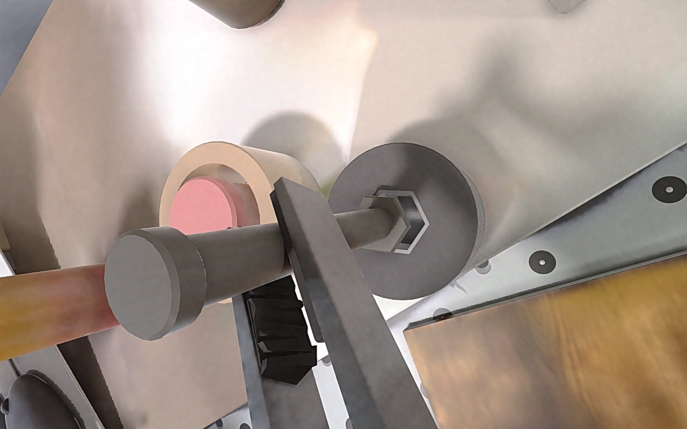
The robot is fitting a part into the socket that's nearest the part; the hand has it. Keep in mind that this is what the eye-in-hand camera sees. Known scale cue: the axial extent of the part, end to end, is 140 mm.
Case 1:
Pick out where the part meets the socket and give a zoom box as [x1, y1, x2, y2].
[200, 70, 470, 340]
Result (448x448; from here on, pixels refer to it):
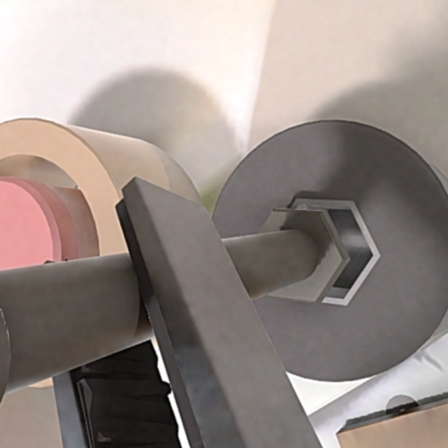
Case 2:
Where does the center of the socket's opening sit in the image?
(321, 250)
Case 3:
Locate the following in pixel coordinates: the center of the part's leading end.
(300, 254)
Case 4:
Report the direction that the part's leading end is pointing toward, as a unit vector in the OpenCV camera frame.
[0.43, -0.05, 0.90]
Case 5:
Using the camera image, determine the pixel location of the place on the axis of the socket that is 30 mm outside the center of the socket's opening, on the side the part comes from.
(288, 252)
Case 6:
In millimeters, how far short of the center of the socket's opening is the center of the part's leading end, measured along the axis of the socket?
6.6 mm
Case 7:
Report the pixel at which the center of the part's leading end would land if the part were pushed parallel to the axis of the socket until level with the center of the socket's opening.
(307, 253)
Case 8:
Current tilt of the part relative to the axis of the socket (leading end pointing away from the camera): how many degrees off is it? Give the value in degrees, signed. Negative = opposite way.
+1
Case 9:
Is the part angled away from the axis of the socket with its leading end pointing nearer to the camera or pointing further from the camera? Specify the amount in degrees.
1° further
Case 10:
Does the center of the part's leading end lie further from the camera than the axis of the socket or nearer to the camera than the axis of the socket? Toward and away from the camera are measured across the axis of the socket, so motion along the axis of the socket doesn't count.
Further
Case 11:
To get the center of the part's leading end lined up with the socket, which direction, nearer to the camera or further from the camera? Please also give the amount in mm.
4.9 mm nearer
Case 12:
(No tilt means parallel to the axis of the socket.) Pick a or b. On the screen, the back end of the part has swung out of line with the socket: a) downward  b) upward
a
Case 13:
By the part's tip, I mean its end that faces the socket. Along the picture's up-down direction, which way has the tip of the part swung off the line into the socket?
Upward
